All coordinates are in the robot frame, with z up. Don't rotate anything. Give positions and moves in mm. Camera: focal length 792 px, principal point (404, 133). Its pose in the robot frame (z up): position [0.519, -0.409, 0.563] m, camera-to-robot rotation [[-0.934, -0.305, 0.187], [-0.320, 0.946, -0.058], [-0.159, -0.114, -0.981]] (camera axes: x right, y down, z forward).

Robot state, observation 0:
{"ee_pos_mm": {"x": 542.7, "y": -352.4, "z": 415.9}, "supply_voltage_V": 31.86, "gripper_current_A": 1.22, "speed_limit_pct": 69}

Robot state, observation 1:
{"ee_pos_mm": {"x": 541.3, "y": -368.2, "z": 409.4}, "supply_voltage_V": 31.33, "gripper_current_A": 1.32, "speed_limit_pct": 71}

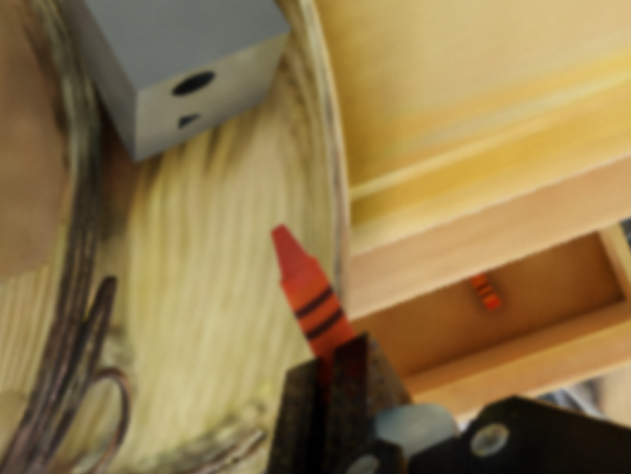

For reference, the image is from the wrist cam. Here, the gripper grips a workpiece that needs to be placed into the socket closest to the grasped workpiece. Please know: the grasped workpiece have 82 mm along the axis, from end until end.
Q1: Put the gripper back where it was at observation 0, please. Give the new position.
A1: {"x": 542.7, "y": -352.4, "z": 415.9}
